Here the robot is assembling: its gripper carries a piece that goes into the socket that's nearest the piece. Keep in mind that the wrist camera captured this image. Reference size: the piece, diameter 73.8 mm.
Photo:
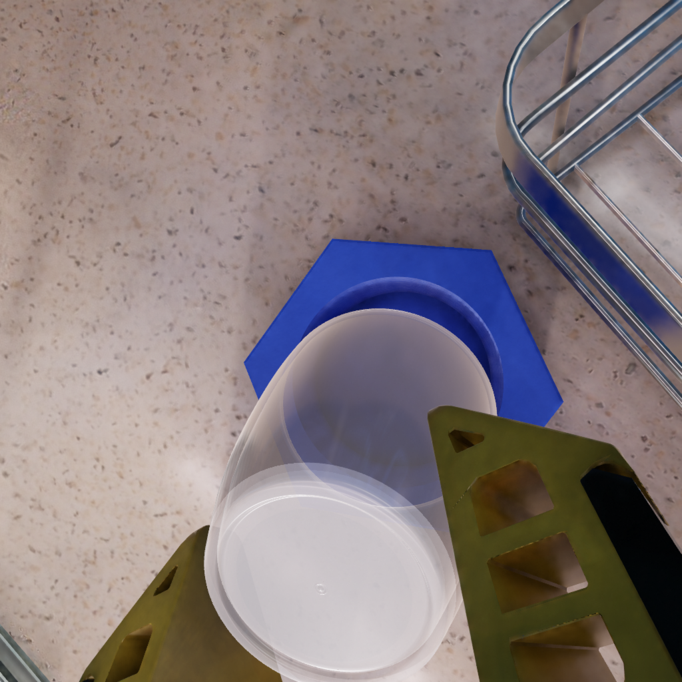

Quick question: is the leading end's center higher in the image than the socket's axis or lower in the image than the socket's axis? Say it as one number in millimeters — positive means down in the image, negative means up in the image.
11.1
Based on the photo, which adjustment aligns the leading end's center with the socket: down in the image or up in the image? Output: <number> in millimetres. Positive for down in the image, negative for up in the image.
-11.1
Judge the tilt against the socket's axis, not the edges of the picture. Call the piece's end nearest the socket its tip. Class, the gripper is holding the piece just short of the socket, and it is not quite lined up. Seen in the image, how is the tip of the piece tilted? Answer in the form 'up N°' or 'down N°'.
up 19°
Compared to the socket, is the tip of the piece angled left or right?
Right.
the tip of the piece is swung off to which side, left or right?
right
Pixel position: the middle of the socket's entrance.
[394, 381]
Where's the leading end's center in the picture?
[382, 415]
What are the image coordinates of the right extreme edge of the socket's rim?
[503, 381]
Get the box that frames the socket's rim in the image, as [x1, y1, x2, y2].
[292, 276, 503, 486]
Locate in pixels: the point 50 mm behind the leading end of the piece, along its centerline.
[351, 500]
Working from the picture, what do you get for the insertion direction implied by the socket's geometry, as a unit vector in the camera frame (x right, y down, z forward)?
[0.18, 0.05, 0.98]
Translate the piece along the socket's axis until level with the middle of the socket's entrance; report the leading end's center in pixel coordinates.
[385, 411]
